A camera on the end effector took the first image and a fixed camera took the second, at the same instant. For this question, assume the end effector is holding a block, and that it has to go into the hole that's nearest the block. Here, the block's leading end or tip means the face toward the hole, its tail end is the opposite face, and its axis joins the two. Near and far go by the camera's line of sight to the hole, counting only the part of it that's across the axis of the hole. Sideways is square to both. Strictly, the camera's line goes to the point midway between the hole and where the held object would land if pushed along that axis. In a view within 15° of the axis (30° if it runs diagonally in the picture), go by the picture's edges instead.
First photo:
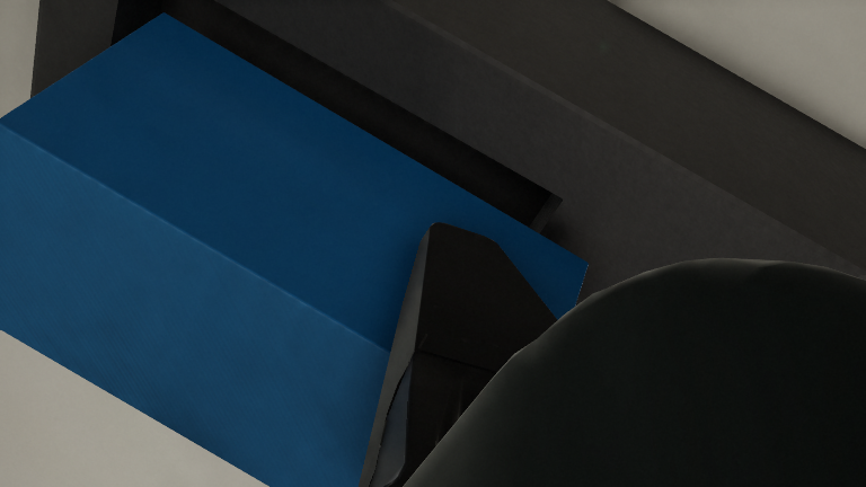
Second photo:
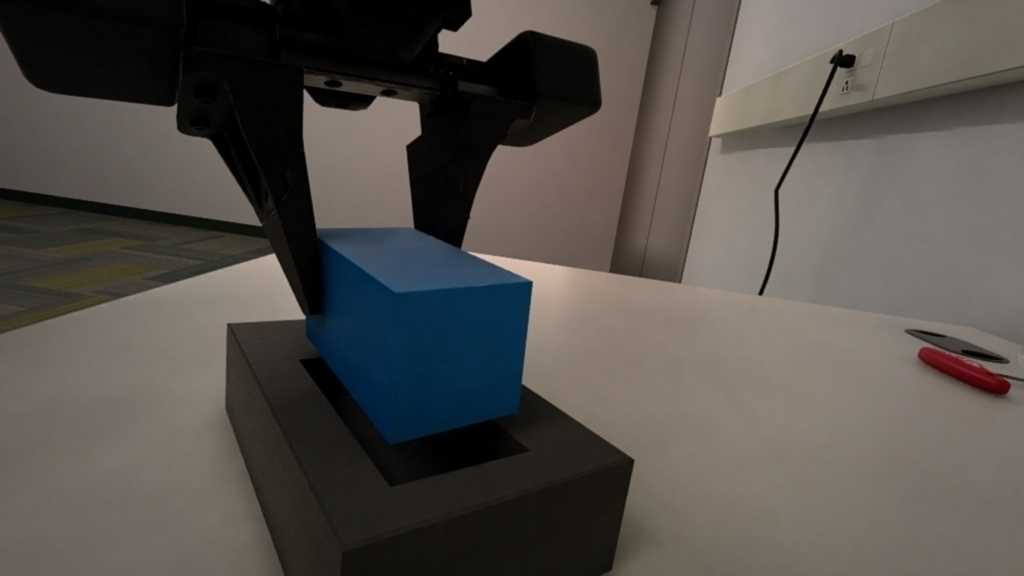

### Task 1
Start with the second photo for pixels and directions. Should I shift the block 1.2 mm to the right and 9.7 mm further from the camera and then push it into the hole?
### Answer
No. That move goes the wrong way. Tilt the block's tail end 2.7 degrees to the right and 2.2 degrees further from the camera, pivoting on its leading end. Move the block 1.2 mm to the right and 9.7 mm nearer to the camera. Then slide it straight in.
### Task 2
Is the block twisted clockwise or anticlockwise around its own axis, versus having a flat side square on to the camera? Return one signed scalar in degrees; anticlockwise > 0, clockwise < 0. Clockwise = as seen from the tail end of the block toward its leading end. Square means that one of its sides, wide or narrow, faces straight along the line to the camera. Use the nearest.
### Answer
+24.2
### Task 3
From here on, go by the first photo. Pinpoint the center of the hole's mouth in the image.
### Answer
(310, 163)
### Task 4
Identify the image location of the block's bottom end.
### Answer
(336, 220)
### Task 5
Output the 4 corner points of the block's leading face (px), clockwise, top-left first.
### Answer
(163, 10), (589, 262), (483, 398), (119, 184)
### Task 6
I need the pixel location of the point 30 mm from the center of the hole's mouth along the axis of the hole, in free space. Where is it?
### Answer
(228, 266)
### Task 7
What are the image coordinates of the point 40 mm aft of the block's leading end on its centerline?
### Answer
(225, 369)
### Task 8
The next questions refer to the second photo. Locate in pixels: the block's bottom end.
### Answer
(400, 369)
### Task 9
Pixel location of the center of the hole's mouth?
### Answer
(400, 399)
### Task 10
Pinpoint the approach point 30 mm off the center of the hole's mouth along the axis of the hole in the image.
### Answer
(409, 308)
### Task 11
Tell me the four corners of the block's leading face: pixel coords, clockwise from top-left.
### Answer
(305, 335), (406, 323), (519, 412), (389, 446)
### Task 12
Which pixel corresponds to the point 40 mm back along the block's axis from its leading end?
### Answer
(405, 251)
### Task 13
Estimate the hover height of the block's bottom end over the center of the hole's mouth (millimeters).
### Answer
6.0 mm
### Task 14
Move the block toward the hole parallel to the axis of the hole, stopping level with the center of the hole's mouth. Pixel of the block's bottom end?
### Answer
(398, 386)
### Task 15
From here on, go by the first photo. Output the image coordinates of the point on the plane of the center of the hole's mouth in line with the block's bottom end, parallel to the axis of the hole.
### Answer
(350, 201)
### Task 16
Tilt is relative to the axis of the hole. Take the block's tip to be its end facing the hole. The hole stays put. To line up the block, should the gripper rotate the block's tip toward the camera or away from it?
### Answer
Rotate the tip 3.2° toward the camera.
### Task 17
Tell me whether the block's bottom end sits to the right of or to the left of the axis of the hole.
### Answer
right
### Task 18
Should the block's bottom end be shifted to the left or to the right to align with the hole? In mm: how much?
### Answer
left, 9.7 mm
